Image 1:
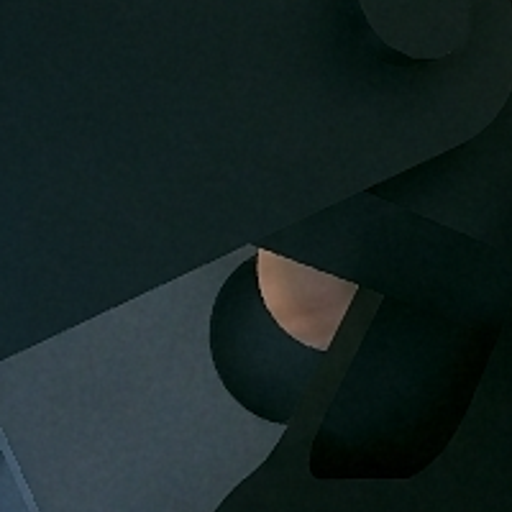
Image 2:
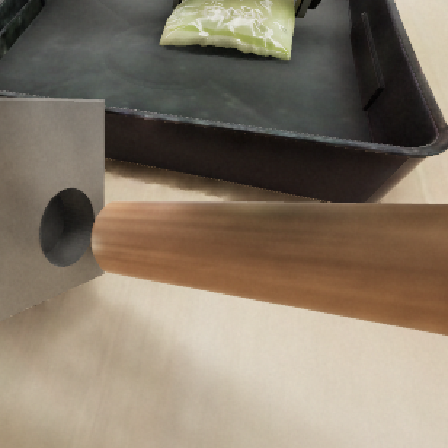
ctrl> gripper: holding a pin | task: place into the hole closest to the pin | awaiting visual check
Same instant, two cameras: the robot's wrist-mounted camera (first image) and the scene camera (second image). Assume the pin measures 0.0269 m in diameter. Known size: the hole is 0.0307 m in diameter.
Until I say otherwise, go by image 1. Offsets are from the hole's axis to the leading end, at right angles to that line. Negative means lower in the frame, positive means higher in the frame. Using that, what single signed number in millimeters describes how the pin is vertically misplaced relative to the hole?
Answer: +9 mm
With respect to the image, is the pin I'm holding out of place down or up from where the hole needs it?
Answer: up
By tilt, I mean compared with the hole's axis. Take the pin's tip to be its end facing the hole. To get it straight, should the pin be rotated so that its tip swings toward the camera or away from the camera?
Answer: Toward the camera
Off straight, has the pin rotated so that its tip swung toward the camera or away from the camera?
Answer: Away from the camera
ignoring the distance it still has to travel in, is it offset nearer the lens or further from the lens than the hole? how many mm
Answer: further from the lens, 2 mm
